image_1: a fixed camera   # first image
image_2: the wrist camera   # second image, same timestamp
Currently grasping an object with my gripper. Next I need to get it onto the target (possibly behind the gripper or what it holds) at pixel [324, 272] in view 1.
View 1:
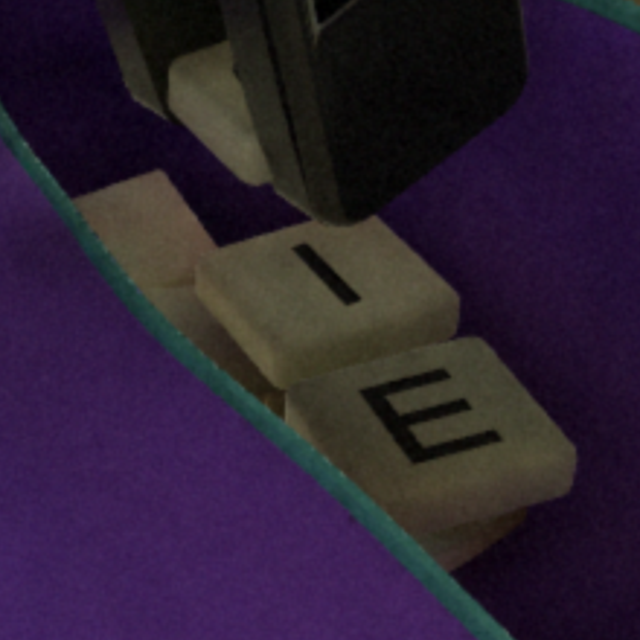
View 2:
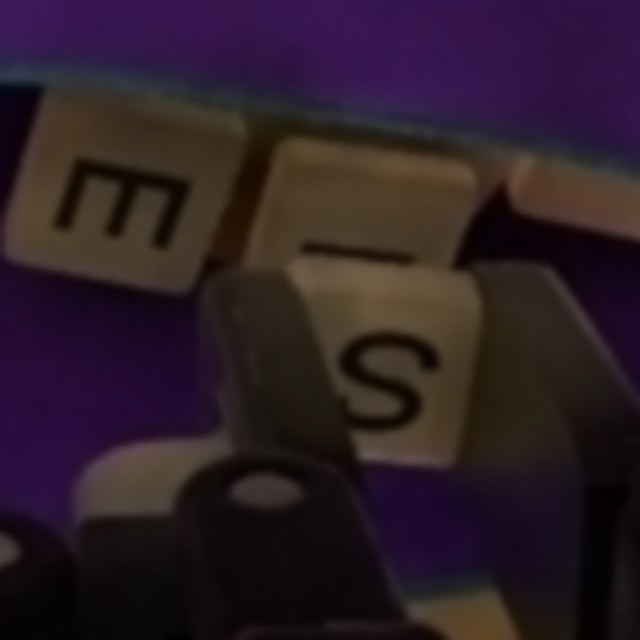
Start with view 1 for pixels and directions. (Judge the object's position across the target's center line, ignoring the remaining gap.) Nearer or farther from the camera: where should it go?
farther
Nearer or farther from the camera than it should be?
nearer
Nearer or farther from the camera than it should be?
nearer
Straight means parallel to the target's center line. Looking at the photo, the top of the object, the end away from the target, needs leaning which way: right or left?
left
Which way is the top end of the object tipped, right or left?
It's tipped right.
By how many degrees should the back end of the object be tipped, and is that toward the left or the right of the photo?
3°, toward the left.
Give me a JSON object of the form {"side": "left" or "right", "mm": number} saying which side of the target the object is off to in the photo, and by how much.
{"side": "left", "mm": 2.8}
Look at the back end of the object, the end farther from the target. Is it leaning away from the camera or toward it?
Away
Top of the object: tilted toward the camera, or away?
Away
